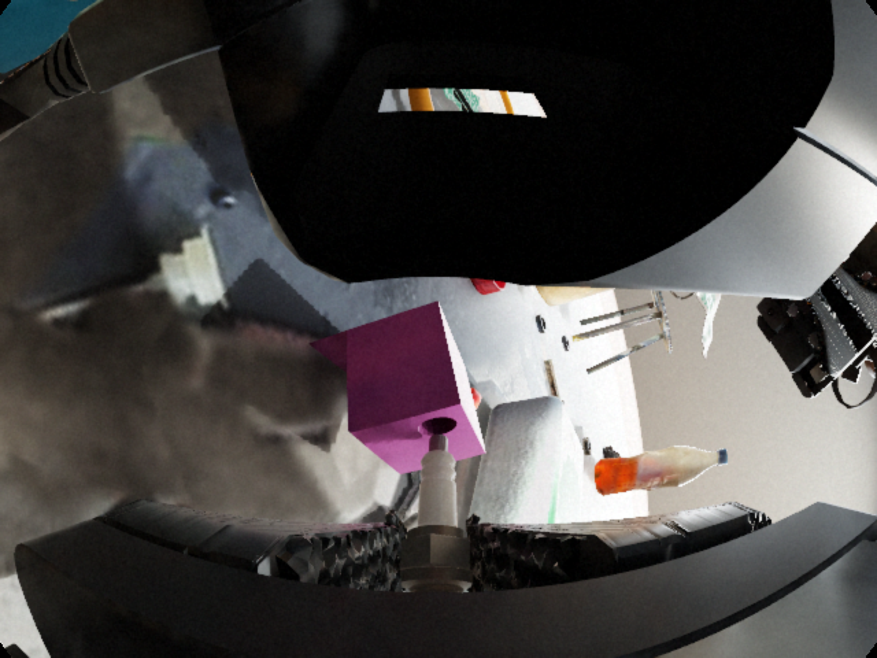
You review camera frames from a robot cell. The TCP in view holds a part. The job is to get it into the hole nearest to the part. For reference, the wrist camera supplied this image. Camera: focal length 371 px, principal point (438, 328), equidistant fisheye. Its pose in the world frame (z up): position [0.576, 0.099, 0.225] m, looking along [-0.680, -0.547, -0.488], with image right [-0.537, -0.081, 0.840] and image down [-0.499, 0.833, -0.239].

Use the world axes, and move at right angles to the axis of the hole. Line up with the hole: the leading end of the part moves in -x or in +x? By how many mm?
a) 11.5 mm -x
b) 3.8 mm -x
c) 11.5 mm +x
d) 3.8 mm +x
d

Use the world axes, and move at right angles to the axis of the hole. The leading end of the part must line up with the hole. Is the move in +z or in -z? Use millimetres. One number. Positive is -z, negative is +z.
-2.3

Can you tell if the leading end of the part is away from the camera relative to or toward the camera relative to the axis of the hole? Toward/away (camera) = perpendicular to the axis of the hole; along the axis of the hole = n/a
away

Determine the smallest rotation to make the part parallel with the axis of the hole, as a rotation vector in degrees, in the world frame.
[3, -3, 12]

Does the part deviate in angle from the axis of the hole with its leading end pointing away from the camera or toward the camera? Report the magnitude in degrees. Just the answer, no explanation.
9 degrees away

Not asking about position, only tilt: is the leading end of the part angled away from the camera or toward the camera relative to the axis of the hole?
away

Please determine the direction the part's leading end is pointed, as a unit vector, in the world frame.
[-0.21, -0.95, -0.21]

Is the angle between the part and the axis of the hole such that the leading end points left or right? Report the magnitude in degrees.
9 degrees right

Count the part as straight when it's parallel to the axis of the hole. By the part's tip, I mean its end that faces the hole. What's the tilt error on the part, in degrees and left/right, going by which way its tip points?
9° right

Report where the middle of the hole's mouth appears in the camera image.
(437, 426)

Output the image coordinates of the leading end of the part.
(438, 438)

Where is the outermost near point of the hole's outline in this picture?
(435, 417)

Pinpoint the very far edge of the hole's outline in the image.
(438, 435)

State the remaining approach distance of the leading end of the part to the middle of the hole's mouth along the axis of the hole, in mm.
1.9 mm

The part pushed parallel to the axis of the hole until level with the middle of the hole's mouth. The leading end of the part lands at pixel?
(437, 433)
